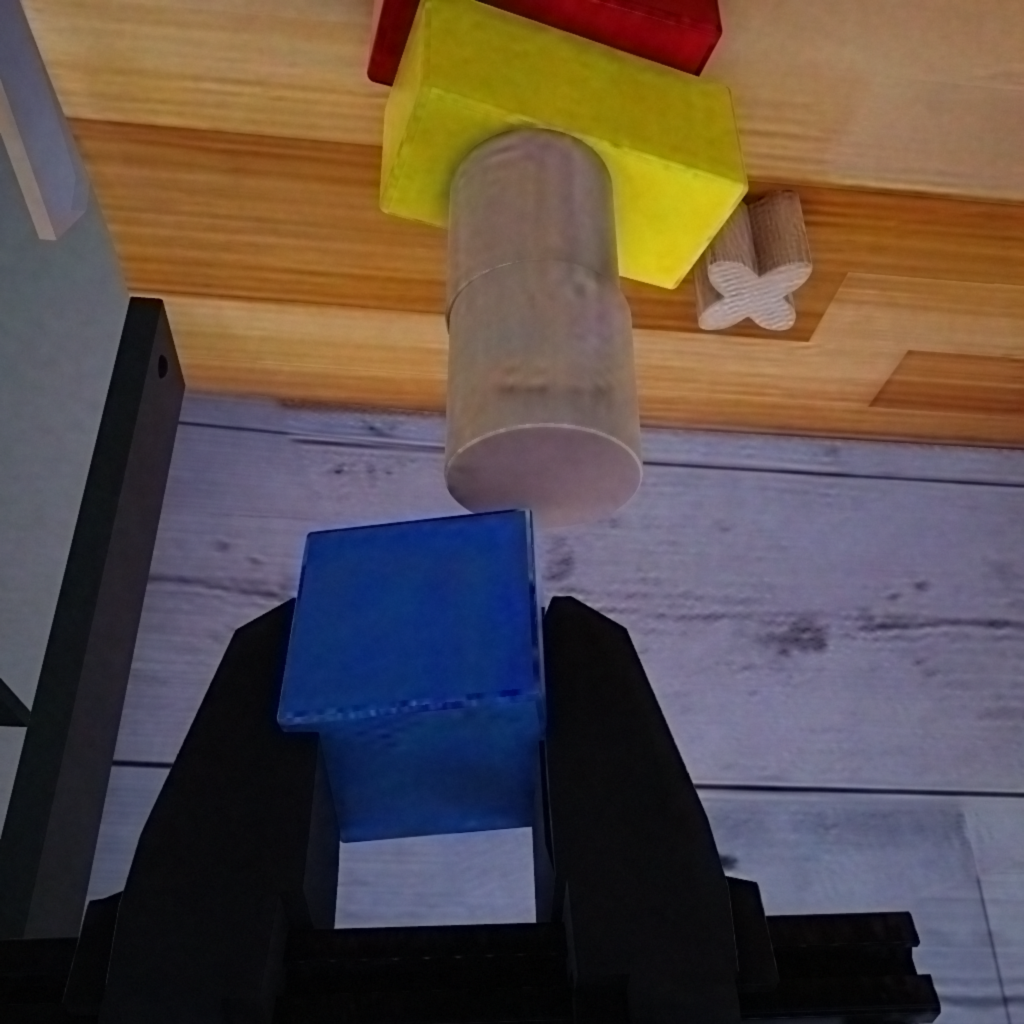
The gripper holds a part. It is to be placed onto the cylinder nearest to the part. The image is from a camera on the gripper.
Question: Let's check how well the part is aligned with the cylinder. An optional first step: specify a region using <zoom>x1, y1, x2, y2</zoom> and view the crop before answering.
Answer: <zoom>100, 300, 710, 910</zoom>
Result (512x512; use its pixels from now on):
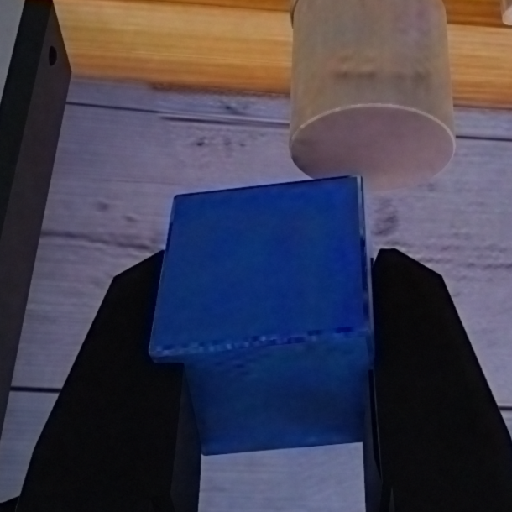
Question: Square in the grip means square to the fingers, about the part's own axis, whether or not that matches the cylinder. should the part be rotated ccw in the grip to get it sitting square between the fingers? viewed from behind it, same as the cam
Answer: no
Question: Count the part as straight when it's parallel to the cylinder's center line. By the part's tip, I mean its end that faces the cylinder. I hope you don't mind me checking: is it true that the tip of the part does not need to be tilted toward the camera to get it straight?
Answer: No
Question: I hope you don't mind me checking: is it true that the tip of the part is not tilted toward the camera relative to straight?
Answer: Yes
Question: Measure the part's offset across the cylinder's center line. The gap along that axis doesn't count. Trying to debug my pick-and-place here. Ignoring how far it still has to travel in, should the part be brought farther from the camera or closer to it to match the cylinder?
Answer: Farther
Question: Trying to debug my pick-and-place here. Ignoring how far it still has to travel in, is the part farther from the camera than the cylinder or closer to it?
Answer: Closer
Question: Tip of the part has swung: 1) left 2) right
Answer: 1
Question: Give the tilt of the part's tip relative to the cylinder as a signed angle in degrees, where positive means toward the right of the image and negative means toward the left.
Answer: -2°
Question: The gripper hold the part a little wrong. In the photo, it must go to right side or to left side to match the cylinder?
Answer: Right side
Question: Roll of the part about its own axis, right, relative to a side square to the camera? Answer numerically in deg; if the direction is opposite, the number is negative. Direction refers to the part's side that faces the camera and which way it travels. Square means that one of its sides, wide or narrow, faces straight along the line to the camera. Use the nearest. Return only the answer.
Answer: -10
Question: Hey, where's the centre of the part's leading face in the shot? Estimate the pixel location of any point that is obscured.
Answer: [283, 244]
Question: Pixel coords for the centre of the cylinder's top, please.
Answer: [372, 153]
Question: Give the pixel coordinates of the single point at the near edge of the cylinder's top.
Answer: [376, 104]
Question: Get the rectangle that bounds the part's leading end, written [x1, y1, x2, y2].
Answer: [171, 171, 379, 305]
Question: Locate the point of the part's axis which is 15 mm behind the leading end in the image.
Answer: [281, 321]
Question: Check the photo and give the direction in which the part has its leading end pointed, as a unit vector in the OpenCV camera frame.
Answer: [-0.03, -0.72, 0.69]
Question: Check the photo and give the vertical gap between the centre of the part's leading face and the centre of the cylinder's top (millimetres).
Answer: 18.0 mm
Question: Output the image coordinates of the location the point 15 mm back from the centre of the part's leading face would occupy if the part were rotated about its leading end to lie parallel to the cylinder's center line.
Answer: [279, 332]
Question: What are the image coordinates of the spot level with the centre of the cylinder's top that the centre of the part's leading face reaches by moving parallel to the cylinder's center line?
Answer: [286, 150]
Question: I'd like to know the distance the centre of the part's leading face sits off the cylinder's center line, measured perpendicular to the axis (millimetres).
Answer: 14.9 mm
